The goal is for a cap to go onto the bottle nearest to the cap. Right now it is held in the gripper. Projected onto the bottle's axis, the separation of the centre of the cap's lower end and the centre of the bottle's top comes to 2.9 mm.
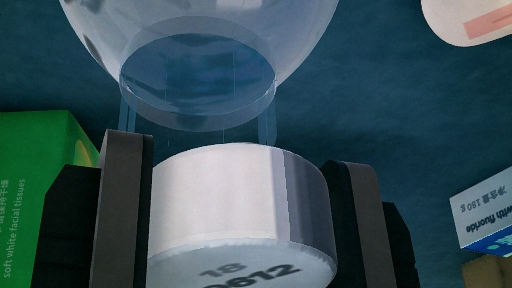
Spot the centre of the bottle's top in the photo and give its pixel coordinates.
(197, 150)
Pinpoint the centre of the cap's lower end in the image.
(233, 189)
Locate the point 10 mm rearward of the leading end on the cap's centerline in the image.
(235, 246)
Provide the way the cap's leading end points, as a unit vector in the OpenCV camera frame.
[-0.05, -0.84, 0.54]
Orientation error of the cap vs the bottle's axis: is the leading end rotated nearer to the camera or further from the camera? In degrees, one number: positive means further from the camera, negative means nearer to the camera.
0
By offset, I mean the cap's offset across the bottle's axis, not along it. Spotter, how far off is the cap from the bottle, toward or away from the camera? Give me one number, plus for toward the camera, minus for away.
-7.3 mm
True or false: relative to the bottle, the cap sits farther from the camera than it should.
True
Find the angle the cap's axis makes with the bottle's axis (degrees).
1
